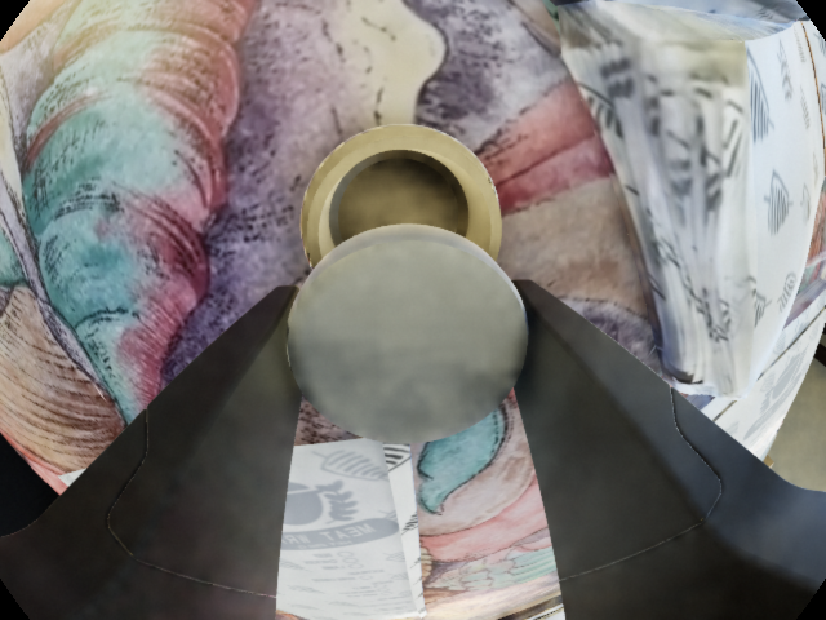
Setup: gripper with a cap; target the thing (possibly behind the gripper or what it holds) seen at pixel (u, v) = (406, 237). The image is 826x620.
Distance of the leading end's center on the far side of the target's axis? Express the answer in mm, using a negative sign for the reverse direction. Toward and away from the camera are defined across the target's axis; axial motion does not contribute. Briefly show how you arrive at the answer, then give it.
Leading end at (407, 335), target at (406, 237)
Gap along the axis ≈ 4.4 mm
Pushed straight on, it lands at (404, 323)
Its miss has a component of 83.1 px farther from the camera
Scale that way ≈ 5.26 px/mm
Offset = 83.1 / 5.26 = 15.8 mm
So: 15.8
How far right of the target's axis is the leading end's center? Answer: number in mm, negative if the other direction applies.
-4.2
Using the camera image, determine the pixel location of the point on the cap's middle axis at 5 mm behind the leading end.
(408, 351)
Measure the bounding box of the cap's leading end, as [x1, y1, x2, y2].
[296, 223, 515, 416]
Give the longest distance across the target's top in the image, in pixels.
196 px
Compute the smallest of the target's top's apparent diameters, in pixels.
187 px
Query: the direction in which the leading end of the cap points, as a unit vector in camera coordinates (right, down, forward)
[-0.06, -0.44, 0.90]
